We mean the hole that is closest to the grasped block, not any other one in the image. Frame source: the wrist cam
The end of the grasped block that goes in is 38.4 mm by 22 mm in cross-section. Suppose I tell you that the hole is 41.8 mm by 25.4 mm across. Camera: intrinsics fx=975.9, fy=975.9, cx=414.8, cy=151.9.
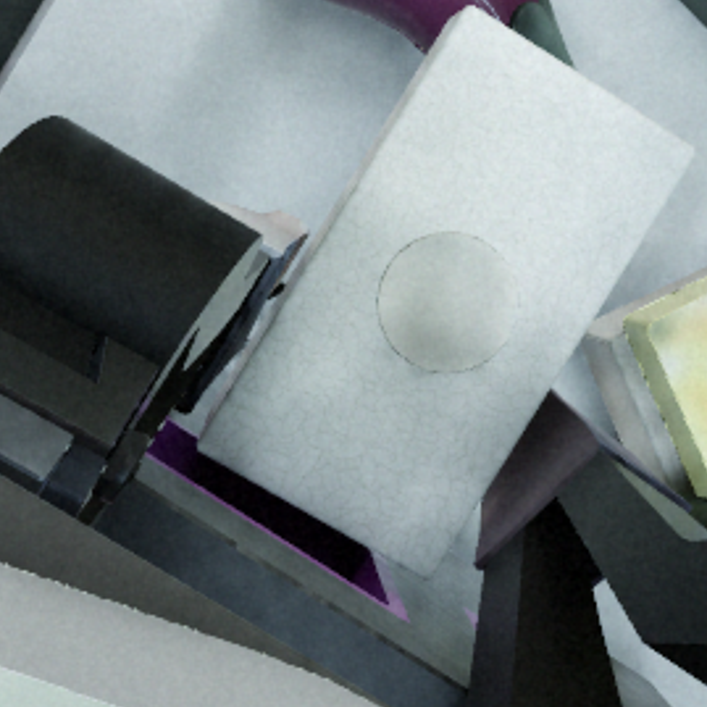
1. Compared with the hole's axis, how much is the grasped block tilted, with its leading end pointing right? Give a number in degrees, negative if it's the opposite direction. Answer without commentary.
1
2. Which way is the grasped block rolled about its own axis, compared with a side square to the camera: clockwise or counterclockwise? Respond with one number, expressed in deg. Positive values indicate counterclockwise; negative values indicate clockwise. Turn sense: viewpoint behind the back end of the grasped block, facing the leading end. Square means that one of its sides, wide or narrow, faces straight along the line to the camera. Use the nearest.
11
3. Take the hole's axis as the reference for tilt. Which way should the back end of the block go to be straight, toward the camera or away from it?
Away from the camera, by 10°.
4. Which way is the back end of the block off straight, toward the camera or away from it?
Toward the camera, by 10°.
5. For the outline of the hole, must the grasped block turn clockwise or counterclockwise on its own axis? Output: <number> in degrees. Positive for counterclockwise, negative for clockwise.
0
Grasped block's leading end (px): (314, 487)
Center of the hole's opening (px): (262, 501)
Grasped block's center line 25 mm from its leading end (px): (402, 345)
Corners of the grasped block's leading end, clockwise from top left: (213, 400), (418, 518), (430, 586), (191, 450)
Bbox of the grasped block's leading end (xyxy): [191, 400, 430, 586]
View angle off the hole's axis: 78°
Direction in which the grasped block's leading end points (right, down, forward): [-0.53, 0.85, 0.01]
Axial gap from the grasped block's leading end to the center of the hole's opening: 5.8 mm
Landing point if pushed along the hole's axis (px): (292, 521)
